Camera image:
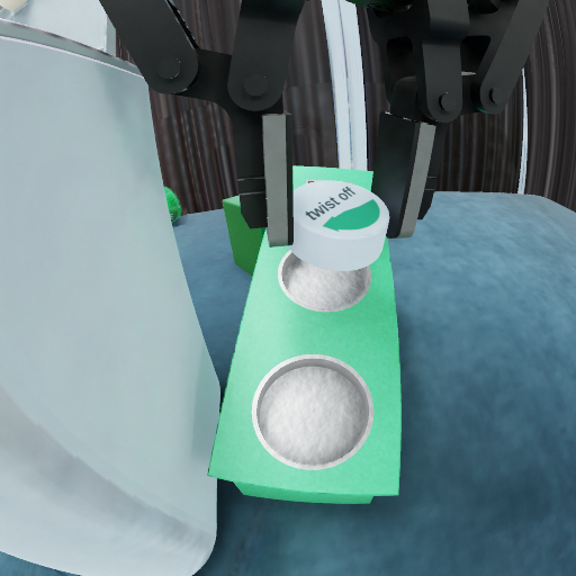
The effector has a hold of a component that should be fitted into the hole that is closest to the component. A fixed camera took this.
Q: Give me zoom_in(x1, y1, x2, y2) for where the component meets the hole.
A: zoom_in(210, 130, 430, 350)
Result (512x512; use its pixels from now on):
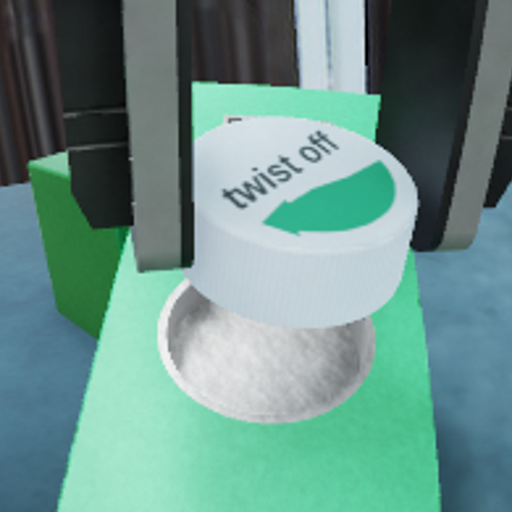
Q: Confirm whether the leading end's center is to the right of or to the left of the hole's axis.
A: Right
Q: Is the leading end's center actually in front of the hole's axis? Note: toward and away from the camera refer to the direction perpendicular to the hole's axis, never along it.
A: Yes
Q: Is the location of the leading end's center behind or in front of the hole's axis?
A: In front
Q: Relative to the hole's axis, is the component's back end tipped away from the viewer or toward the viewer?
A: Away
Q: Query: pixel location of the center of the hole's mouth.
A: (267, 330)
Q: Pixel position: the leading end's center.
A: (288, 245)
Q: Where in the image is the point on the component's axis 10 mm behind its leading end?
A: (298, 187)
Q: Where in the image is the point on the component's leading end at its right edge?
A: (401, 262)
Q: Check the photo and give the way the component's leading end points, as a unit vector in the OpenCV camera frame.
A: [-0.02, 0.65, 0.76]
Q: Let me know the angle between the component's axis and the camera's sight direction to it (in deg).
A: 52°
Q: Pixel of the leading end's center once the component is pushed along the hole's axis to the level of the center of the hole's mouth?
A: (278, 344)
